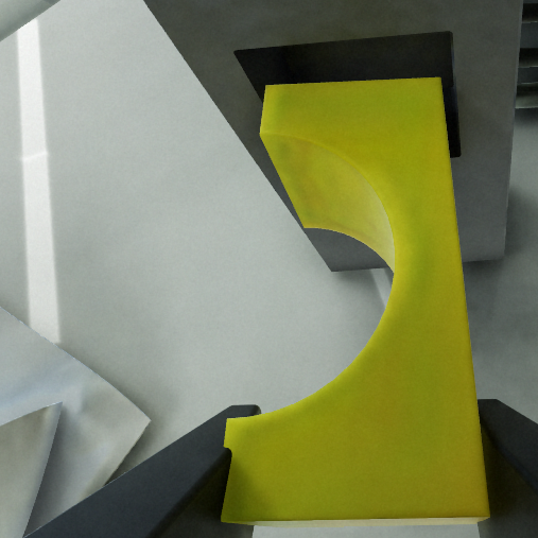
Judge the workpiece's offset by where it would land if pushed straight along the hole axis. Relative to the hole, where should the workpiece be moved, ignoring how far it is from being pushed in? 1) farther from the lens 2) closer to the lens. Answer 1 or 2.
2
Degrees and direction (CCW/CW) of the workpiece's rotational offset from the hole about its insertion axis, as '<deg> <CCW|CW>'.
4 CW
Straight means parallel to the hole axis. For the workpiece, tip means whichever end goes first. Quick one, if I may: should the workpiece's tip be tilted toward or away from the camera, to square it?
Toward
